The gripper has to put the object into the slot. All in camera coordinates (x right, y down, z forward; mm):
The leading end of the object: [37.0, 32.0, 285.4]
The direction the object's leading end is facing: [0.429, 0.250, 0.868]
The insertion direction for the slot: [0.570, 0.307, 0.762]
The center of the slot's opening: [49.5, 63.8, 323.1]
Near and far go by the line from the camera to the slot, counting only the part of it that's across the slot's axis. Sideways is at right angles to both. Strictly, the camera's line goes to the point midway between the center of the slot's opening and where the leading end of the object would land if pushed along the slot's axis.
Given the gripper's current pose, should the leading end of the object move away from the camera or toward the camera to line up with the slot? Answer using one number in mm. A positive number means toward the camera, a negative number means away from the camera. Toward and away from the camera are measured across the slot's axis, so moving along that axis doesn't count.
-8

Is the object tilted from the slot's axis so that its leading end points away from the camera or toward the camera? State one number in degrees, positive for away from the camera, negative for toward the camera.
11

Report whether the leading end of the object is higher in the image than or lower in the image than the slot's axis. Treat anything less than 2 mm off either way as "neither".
higher
